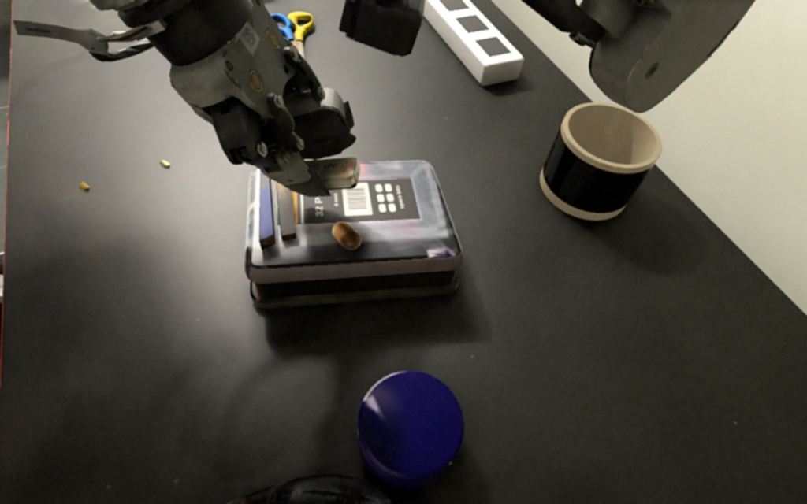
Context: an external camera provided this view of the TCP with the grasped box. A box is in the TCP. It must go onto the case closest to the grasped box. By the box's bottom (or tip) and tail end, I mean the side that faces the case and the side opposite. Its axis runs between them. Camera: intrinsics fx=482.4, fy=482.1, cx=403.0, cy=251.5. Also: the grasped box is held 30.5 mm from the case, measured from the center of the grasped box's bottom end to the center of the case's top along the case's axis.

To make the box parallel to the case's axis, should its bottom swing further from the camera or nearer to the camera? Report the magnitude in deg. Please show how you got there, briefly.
Bottom at x=324, y=180
10 mm back along its center line: x=320, y=170
If it were straight, that would be at x=324, y=170
The difference has a component of 1.0 px further from the camera
At about 0.97 px/mm, that's 1.0 / 0.97 = 1.0 mm
Its tail end leans asin(1.0 / 10) = 6° that way, so its bottom points nearer to the camera
Answer: further, 6°
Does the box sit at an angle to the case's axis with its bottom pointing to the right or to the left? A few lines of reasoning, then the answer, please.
Bottom at x=324, y=180
10 mm back along its center line: x=320, y=170
If it were straight, that would be at x=324, y=170
The difference has a component of 3.3 px to the left
At about 1.37 px/mm, that's 3.3 / 1.37 = 2.4 mm
Its tail end leans asin(2.4 / 10) = 14° that way, so its bottom points to the right
Answer: right
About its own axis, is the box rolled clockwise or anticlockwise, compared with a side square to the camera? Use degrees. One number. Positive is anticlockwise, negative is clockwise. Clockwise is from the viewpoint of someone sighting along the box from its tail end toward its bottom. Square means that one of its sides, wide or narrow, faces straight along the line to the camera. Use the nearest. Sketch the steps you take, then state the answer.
Across its bottom, its midline runs from x=291, y=182 to x=359, y=178
Square to the camera, that would run from x=290, y=192 to x=358, y=168
So it's rolled about 26° clockwise
Answer: -26
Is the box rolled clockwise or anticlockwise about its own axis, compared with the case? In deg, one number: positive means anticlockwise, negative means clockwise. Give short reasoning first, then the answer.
Across its bottom, its midline runs from x=291, y=182 to x=359, y=178
Matched to the case, that would run from x=290, y=188 to x=359, y=172
So it's rolled about 13° clockwise
Answer: -13
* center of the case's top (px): x=352, y=207
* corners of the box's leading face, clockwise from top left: x=295, y=171, x=362, y=166, x=356, y=189, x=287, y=193
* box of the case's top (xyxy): [246, 158, 460, 268]
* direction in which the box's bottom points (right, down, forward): [0.17, 0.64, 0.75]
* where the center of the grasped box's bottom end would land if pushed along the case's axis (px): x=326, y=207
